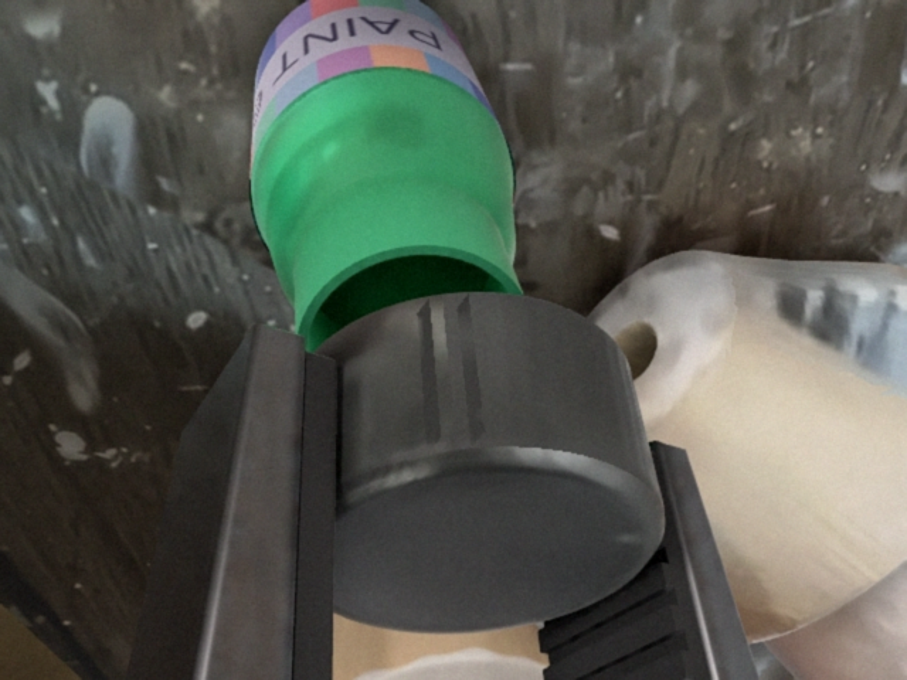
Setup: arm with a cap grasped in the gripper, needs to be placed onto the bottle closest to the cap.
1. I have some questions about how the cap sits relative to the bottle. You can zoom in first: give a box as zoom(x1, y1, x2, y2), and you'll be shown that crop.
zoom(210, 90, 730, 610)
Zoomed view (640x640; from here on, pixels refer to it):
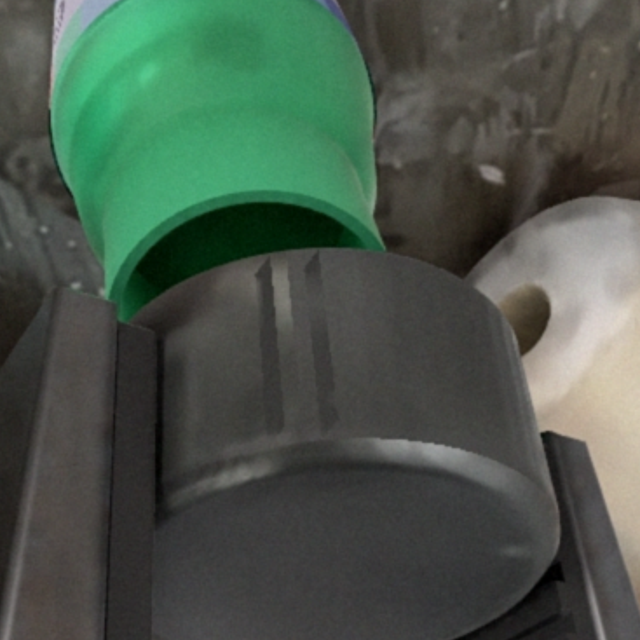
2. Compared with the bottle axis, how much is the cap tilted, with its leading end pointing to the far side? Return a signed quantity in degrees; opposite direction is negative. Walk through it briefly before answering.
Leading end at (309, 390)
10 mm back along its center line: (319, 493)
If it were straight, that would be at (330, 476)
The difference has a component of 17.0 px to the far side
At about 8.73 px/mm, that's 17.0 / 8.73 = 1.9 mm
Its tail end leans asin(1.9 / 10) = 11° that way, so its leading end points to the near side
Answer: -11
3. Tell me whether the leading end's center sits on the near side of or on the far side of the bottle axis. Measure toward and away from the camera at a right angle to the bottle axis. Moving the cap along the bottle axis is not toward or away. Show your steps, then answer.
Leading end at (309, 390), bottle at (254, 316)
Gap along the axis ≈ 14.1 mm
Pushed straight on, it lands at (284, 292)
Its miss has a component of 16.0 px to the near side
Scale that way ≈ 8.28 px/mm
Offset = 16.0 / 8.28 = 1.9 mm
Answer: near side
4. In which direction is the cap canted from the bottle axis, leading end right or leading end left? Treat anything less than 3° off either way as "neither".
right
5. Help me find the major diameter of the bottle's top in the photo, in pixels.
295 px
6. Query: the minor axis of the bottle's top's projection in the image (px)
229 px
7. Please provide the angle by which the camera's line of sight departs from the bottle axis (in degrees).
38°
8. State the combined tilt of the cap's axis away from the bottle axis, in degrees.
13°
